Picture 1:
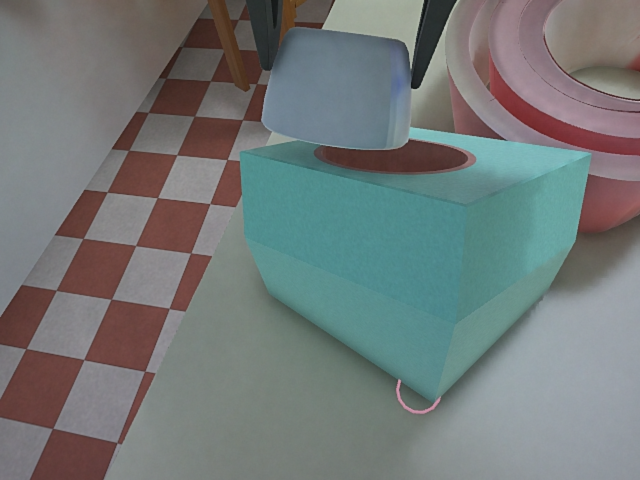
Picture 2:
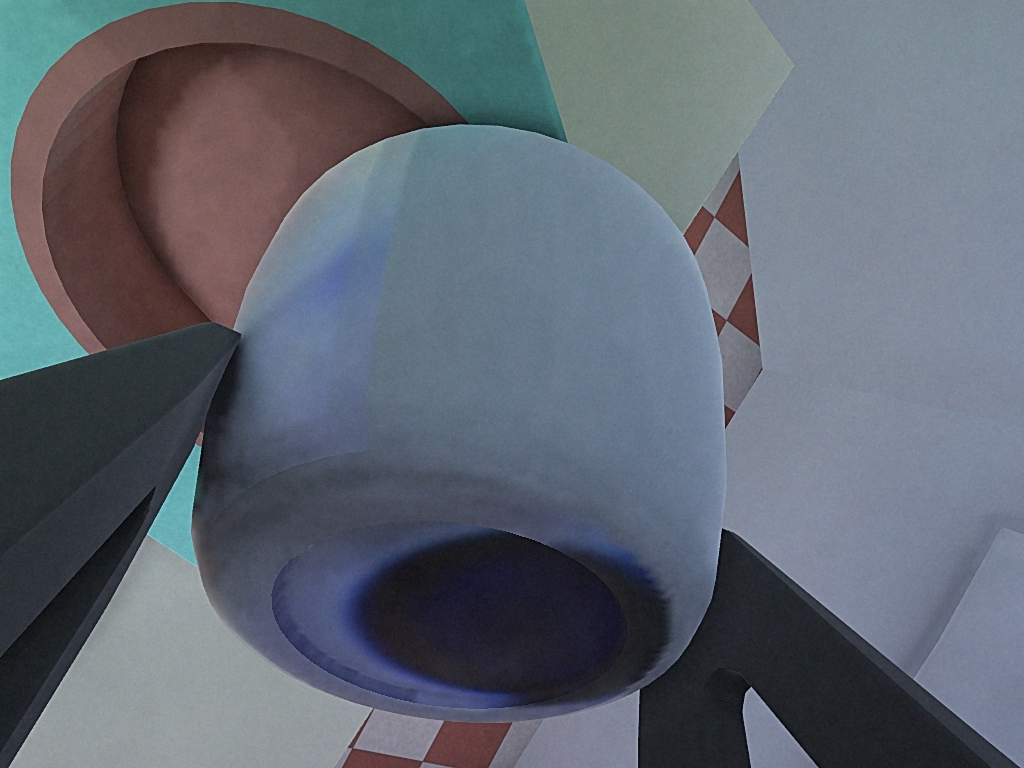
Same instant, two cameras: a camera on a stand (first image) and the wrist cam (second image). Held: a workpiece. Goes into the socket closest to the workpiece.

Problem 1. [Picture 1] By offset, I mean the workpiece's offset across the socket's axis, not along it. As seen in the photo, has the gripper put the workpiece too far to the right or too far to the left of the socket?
It has put it too far to the left.
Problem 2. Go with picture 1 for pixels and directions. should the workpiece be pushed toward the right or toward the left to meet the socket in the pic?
toward the right
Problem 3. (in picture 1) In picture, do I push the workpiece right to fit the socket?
Yes
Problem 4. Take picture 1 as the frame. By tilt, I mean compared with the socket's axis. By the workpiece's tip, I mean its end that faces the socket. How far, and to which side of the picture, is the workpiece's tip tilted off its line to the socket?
7° to the left
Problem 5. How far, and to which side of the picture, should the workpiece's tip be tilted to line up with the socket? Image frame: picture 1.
7° to the right
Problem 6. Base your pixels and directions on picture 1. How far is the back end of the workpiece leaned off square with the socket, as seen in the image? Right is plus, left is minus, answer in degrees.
7°
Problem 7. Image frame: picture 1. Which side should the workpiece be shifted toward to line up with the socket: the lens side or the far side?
the far side
